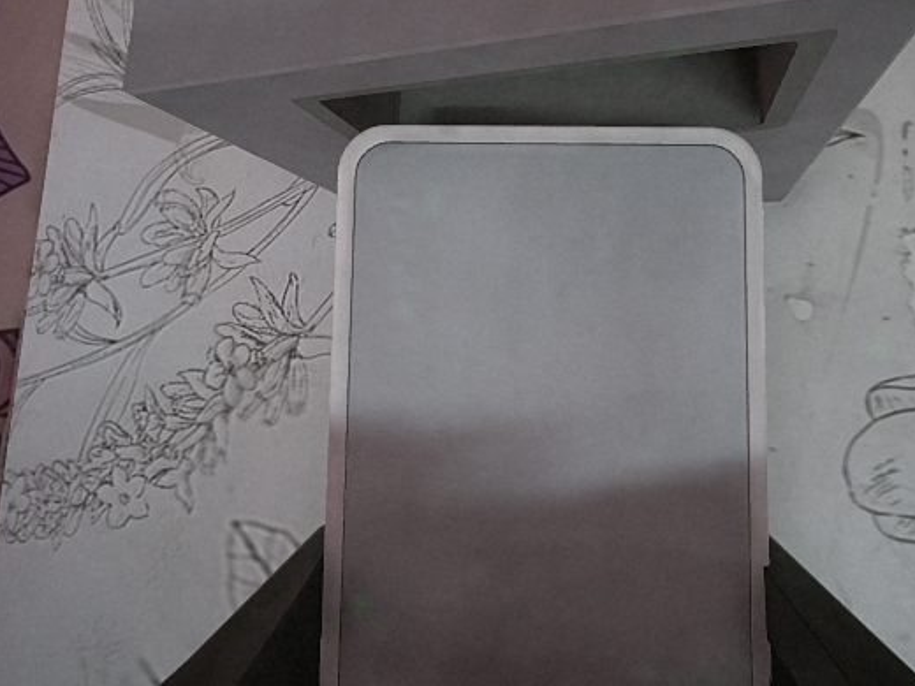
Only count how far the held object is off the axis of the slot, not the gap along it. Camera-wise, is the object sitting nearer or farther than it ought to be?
farther
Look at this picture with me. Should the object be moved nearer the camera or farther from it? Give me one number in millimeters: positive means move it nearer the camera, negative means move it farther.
+5.6 mm
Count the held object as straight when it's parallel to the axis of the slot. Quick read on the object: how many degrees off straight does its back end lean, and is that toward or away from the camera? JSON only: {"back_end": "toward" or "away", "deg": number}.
{"back_end": "away", "deg": 5.5}
